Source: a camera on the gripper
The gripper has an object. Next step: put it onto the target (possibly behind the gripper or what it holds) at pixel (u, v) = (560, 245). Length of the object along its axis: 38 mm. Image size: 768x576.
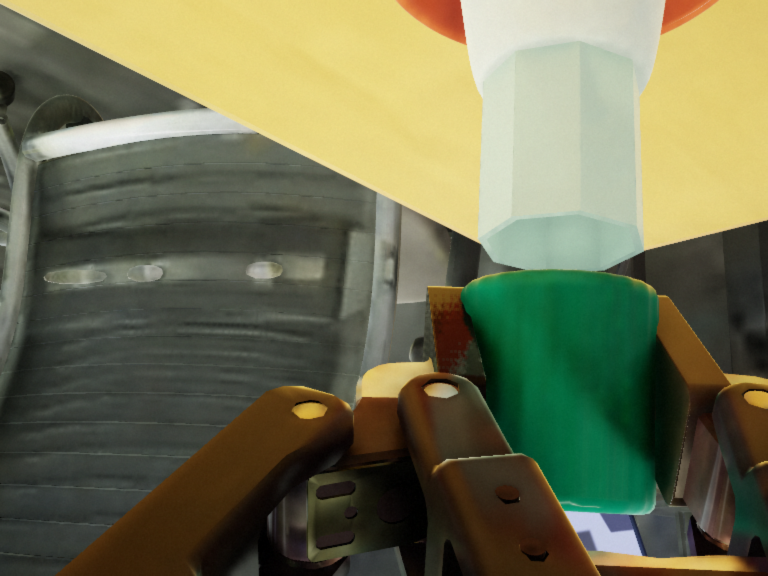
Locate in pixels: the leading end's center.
(557,289)
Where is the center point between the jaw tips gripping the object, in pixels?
(540,337)
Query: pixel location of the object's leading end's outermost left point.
(461,287)
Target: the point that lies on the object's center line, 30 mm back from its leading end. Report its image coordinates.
(554,459)
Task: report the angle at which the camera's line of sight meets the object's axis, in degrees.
77°
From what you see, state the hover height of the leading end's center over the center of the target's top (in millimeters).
6.1 mm
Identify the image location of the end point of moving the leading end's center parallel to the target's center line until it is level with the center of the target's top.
(557,257)
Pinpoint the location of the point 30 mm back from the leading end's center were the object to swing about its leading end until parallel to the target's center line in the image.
(558,457)
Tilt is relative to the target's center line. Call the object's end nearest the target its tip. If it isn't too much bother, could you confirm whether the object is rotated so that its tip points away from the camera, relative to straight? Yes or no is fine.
No
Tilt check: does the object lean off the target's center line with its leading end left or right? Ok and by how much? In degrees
right, 1°
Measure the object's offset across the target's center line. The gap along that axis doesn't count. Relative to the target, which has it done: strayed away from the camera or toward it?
away
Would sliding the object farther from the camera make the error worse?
Yes
